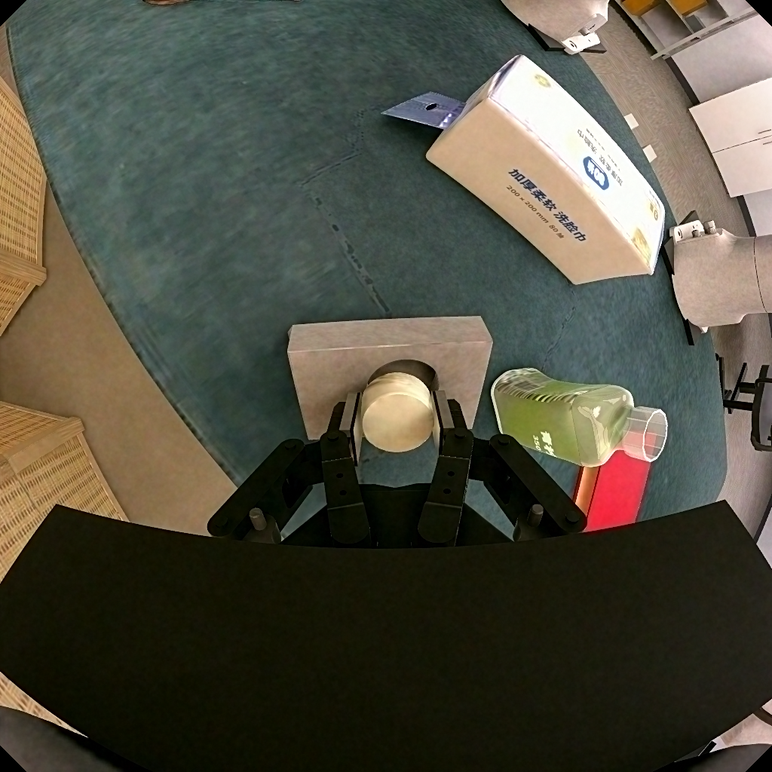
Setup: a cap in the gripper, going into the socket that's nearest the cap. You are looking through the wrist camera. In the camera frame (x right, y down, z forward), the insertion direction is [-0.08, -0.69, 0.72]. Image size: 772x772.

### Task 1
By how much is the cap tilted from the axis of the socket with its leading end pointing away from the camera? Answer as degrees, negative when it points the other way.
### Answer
15
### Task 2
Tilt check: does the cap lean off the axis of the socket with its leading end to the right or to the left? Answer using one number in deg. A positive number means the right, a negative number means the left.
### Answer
2
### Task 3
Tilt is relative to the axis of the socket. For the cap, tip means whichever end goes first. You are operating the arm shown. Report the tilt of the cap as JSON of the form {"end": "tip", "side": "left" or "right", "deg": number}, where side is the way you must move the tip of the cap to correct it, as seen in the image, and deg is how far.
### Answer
{"end": "tip", "side": "left", "deg": 2}
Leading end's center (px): (396, 403)
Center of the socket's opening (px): (403, 387)
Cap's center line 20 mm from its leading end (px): (397, 424)
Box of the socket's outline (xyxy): [366, 359, 439, 412]
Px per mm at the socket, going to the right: 1.7
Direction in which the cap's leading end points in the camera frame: [-0.01, -0.48, 0.87]
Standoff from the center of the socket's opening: 12.1 mm
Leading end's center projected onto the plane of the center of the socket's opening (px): (394, 388)
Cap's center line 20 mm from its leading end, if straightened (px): (400, 432)
